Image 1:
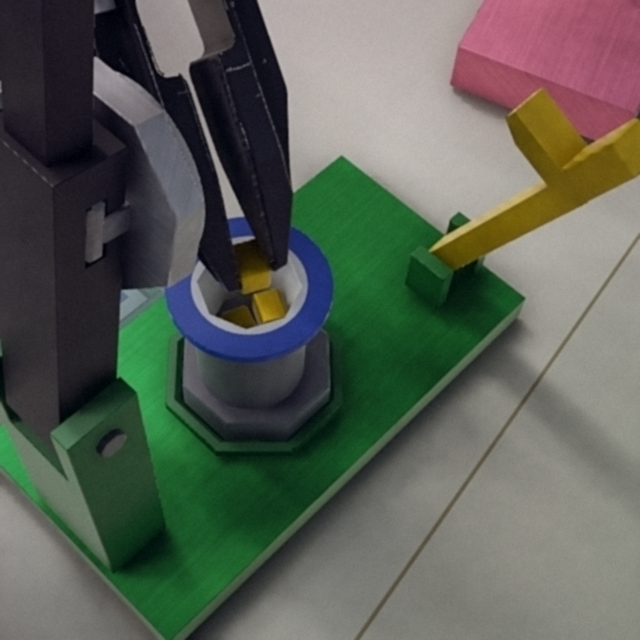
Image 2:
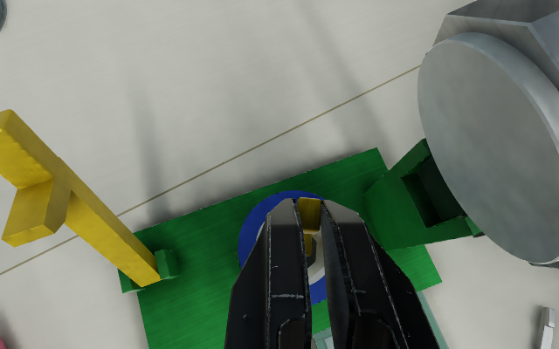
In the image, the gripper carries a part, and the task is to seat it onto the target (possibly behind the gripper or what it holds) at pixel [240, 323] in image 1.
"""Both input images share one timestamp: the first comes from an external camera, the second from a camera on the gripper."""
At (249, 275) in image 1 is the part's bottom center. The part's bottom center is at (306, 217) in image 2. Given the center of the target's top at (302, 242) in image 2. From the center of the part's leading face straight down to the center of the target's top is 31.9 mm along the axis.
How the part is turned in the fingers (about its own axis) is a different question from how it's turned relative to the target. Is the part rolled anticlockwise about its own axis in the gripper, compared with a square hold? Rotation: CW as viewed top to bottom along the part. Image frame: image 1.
No
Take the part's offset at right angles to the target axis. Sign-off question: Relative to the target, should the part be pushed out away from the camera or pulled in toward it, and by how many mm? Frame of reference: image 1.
Out away from the camera, 5.0 mm
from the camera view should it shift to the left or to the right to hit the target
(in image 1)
to the left
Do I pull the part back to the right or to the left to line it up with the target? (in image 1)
left
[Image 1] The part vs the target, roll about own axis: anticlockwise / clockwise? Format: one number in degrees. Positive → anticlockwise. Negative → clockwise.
-6
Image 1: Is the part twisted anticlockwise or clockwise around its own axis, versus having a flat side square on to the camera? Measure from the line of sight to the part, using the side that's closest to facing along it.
Anticlockwise
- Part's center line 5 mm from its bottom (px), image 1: (249, 263)
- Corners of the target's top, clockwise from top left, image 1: (219, 312), (245, 302), (262, 333), (235, 344)
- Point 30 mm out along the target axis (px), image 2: (308, 235)
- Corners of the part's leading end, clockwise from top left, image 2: (296, 201), (319, 203), (317, 235), (293, 232)
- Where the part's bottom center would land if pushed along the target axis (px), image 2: (301, 229)
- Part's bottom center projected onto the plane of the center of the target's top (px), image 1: (250, 338)
